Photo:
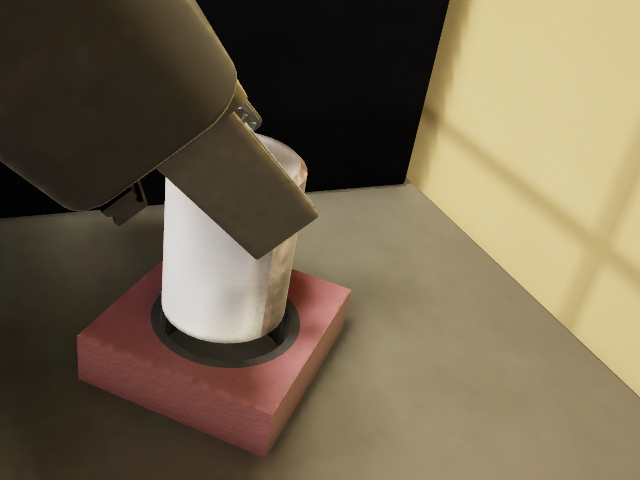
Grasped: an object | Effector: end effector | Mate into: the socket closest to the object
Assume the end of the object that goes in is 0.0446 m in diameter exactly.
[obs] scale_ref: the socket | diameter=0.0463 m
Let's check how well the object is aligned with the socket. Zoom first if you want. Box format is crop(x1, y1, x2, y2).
crop(40, 200, 300, 460)
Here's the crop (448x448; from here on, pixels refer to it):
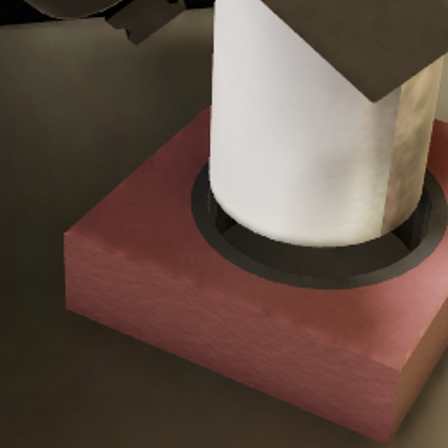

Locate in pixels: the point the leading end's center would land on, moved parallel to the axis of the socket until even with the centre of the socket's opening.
[316, 184]

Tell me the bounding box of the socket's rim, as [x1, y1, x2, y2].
[208, 134, 432, 276]

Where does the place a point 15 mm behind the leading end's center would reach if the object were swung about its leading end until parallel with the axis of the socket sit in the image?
[322, 123]

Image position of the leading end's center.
[316, 181]

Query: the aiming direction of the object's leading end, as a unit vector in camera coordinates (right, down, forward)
[-0.15, 0.84, 0.52]

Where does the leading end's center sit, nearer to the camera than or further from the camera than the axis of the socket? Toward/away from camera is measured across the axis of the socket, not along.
Further

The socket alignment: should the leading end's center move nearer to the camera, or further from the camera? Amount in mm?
Nearer, 5.5 mm

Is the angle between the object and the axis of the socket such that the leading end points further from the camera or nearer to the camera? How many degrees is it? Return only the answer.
Nearer, 0.2 degrees

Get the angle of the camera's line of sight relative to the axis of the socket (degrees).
51.1 degrees

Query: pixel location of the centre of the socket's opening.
[321, 200]

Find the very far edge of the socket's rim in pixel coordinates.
[328, 135]

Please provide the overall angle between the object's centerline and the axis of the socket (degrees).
0.4 degrees
